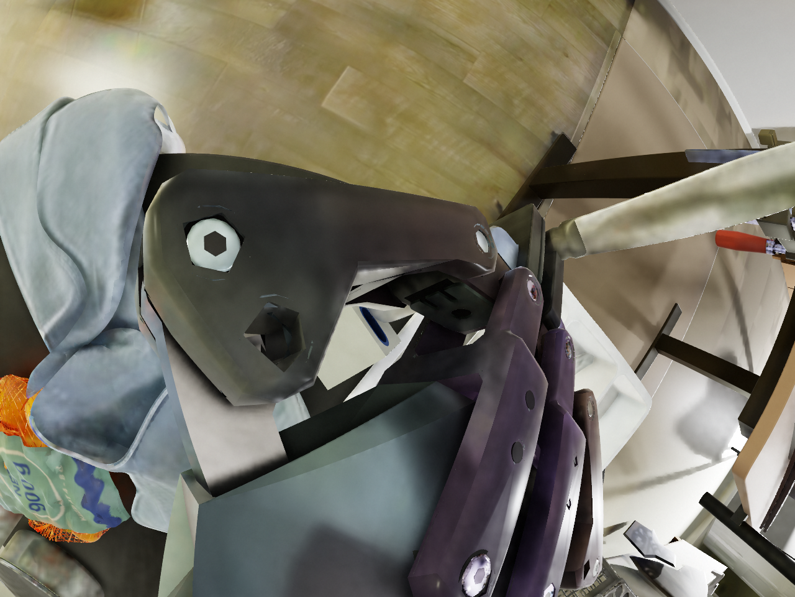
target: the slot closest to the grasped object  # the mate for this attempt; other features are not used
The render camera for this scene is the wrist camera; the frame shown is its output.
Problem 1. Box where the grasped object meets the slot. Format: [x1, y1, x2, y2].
[340, 260, 440, 360]
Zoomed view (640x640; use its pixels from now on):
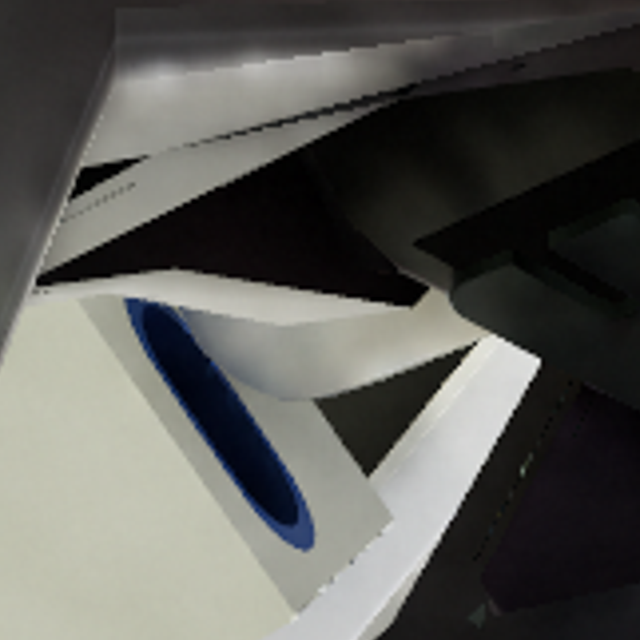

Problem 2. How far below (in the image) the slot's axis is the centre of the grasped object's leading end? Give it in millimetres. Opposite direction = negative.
-9.2

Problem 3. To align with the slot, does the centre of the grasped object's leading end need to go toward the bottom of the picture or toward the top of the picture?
down

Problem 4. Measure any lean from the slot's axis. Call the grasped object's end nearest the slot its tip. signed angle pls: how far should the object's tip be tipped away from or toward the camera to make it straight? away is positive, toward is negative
-22.2°

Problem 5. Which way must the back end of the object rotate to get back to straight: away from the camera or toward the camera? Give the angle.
Away from the camera, 22.2°

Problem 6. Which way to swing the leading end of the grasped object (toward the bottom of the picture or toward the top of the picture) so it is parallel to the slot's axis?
down

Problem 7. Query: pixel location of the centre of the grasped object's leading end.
(186, 305)

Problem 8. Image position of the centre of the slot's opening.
(220, 415)

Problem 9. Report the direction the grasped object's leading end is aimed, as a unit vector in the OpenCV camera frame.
[-0.62, 0.20, 0.76]

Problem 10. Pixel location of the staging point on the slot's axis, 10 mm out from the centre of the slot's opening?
(304, 359)

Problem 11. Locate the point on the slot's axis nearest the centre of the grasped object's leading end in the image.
(240, 402)
